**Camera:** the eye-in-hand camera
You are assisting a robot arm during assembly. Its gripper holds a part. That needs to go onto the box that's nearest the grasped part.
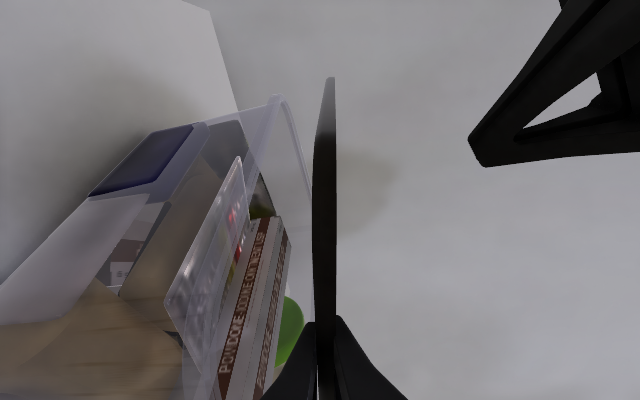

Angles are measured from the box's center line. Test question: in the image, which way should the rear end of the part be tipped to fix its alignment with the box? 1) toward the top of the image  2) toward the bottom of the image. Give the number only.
1
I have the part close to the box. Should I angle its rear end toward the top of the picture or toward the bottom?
Top
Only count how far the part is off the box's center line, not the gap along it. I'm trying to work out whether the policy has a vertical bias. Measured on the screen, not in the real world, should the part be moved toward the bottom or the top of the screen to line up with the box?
Bottom
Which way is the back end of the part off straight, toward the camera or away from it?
Away from the camera, by 5°.
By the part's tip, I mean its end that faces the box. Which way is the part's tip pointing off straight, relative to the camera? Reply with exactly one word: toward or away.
toward
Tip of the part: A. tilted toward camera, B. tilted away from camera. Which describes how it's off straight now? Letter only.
A
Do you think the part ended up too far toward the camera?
No
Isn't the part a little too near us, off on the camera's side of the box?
No
